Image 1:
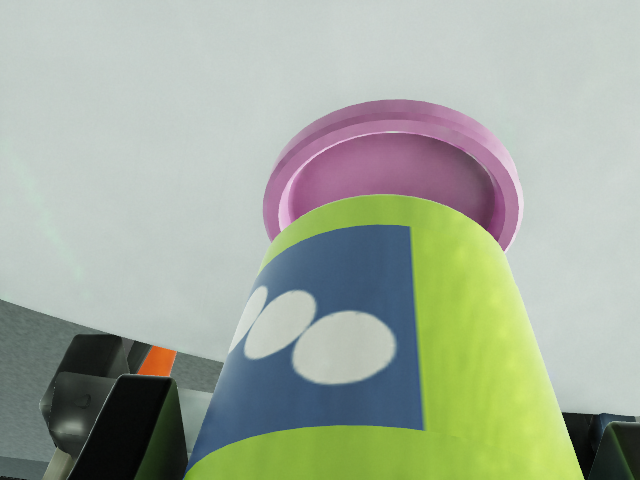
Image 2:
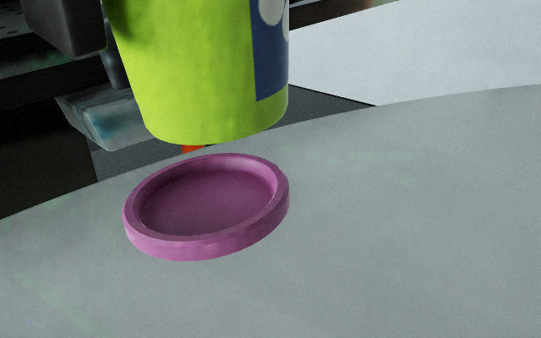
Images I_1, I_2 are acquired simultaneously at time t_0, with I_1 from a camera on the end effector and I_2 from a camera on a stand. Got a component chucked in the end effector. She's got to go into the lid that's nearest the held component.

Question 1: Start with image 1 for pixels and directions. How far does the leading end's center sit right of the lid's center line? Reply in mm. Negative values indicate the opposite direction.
-0.7
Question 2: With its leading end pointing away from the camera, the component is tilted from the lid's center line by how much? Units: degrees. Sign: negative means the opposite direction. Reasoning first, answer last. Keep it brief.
If it were straight, the component would be seen about 46° from end-on
It's seen about 47° from end-on
Its back end leans 47 - 46 = 1° away from the camera, so its leading end points toward the camera
Final answer: -1
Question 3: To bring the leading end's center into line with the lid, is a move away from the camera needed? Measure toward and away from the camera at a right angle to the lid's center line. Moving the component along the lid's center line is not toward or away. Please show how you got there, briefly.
Image 1: leading end at (381, 282), lid at (388, 223)
Image 2: leading end at (218, 114), lid at (206, 190)
Let g be the gap along the axis, d the offset away from image 1's camera, and s the offset to the right in image 1
s ≈ -0.7 mm
In image 1 it looks 9.0 mm out along the axis: 0.65 g + 0.76 d = 9.0
In image 2 it looks 18.4 mm out along the axis: 0.87 g + 0.41 d - 0.27 s = 18.4
Solving: g = 25.7 mm, d = -10.2 mm
Final answer: yes
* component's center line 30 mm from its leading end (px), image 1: (369, 468)
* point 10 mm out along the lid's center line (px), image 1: (386, 258)
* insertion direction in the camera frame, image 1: [0.12, -0.67, 0.73]
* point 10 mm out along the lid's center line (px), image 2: (200, 160)
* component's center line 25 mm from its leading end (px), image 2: (203, 13)
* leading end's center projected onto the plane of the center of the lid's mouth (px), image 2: (231, 201)
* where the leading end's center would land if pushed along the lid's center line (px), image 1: (387, 180)
